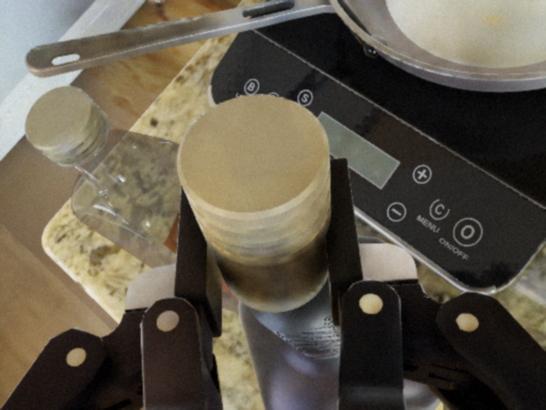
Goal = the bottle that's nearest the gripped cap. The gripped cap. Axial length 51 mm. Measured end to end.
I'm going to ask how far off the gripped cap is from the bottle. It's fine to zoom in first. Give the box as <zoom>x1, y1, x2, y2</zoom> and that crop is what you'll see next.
<zoom>110, 130, 390, 410</zoom>
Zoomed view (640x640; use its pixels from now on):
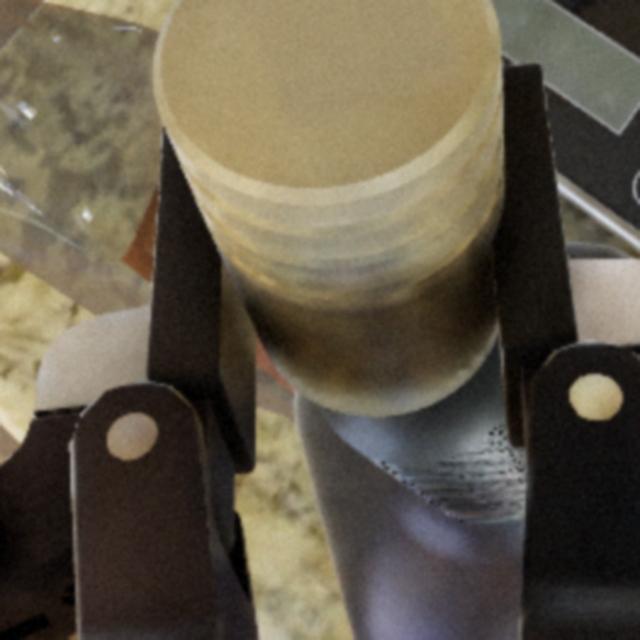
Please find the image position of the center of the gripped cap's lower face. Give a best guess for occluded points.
[379, 298]
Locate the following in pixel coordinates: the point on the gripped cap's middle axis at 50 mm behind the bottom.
[325, 52]
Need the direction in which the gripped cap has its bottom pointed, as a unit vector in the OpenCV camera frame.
[0.10, 0.52, 0.85]
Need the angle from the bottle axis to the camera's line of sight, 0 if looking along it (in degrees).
20°
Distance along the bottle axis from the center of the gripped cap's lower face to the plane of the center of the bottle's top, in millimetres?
17 mm
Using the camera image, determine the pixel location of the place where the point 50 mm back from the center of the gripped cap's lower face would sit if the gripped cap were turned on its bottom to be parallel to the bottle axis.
[237, 128]
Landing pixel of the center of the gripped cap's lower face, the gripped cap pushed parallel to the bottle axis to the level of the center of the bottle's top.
[410, 336]
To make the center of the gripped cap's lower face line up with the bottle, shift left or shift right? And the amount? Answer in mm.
0 mm
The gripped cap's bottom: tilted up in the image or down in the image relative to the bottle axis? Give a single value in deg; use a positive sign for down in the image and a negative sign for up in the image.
8
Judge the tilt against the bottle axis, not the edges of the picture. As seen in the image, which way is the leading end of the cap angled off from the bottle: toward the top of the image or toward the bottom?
bottom
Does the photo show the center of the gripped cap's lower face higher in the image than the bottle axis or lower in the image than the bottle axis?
higher
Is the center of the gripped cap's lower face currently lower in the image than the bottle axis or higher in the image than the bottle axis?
higher
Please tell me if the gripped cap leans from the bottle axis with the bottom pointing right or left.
left
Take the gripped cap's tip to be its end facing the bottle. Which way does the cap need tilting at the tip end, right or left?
Right
